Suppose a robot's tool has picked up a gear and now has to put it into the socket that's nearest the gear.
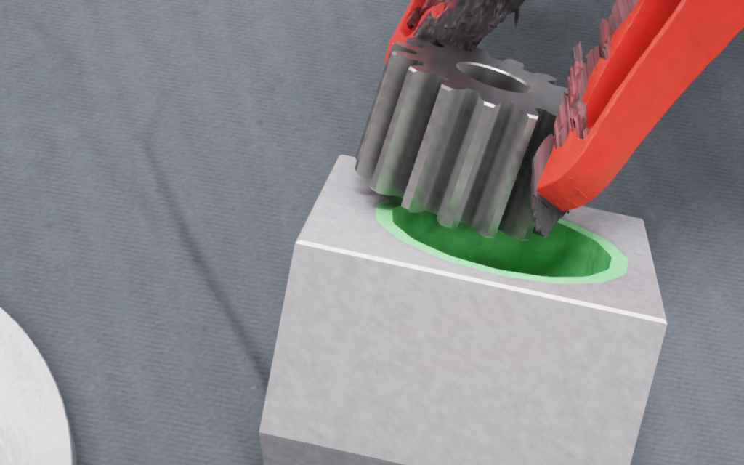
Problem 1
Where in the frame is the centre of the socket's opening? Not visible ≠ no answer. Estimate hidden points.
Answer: (501, 235)
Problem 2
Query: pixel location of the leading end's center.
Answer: (453, 194)
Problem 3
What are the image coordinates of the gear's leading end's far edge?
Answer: (461, 165)
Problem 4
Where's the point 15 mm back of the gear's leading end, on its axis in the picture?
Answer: (476, 126)
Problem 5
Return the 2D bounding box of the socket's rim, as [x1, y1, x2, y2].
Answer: [392, 198, 611, 276]
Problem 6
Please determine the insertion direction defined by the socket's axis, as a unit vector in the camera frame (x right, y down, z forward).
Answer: [-0.19, 0.94, 0.29]
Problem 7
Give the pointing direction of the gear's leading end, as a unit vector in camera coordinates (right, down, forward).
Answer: [-0.30, 0.89, 0.34]
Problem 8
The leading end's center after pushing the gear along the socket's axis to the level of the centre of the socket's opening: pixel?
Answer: (449, 208)
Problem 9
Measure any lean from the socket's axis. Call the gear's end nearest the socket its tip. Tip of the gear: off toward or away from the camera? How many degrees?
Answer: Away, 3°
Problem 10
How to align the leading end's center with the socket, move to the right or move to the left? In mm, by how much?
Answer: 11.2 mm right
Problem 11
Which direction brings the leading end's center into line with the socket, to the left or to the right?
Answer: Right
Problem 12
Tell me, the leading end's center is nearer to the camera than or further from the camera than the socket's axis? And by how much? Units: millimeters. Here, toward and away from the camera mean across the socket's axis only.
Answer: 11.3 mm further
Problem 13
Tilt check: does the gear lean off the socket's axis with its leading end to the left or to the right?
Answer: Left
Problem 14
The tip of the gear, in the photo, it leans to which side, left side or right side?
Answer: left
